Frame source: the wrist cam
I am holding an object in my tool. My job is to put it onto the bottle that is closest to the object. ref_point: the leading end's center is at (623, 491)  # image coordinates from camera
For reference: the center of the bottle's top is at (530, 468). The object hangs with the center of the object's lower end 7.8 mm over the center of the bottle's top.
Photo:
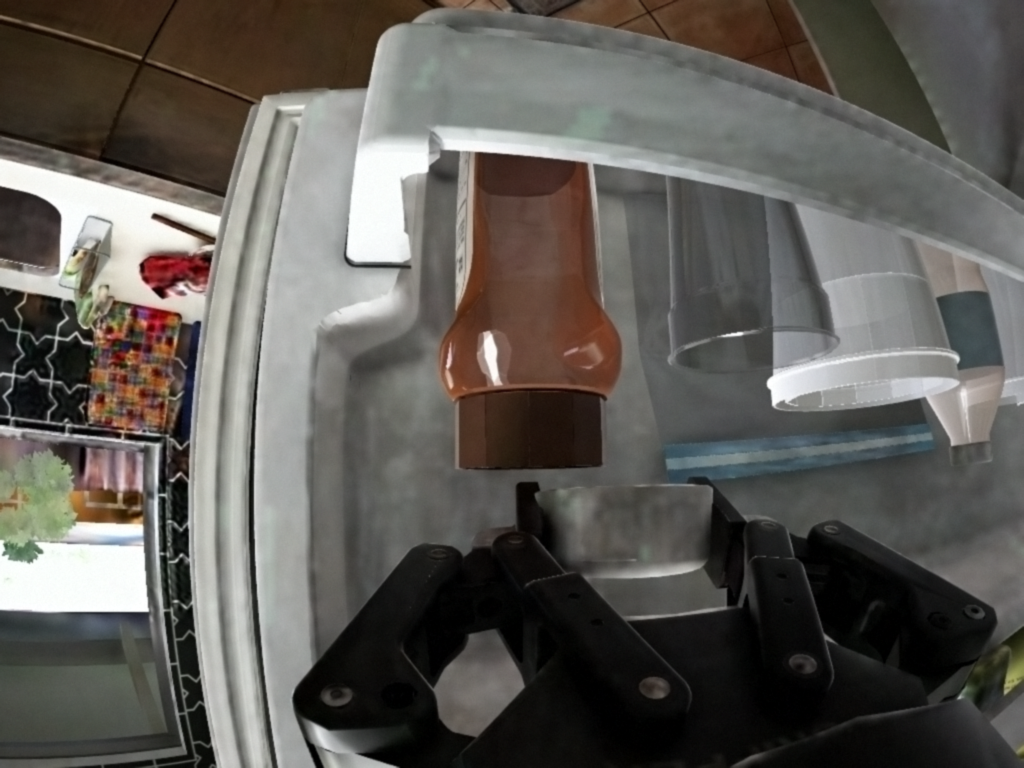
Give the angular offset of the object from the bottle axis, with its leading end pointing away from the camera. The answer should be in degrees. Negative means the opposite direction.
5.6

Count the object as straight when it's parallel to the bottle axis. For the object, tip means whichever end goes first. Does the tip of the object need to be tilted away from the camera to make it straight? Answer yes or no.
no

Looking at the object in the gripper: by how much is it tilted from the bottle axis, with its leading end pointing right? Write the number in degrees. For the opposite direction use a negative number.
0.8

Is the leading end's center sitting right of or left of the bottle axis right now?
right

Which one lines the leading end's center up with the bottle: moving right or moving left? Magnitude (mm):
28.5 mm left

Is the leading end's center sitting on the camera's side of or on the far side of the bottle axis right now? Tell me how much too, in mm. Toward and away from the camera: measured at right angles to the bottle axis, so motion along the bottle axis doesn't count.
Unclear from this view: probably between 12.0 mm to the camera's side and 3.0 mm to the far side. I'd look again from closer, or from another side.

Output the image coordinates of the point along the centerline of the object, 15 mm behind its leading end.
(624, 540)

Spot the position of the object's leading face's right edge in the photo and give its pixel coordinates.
(710, 488)

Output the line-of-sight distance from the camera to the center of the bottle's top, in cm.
15.8 cm

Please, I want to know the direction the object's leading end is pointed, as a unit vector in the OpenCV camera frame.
[0.01, -0.96, 0.27]

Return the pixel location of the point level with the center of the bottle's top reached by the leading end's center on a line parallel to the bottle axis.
(623, 465)
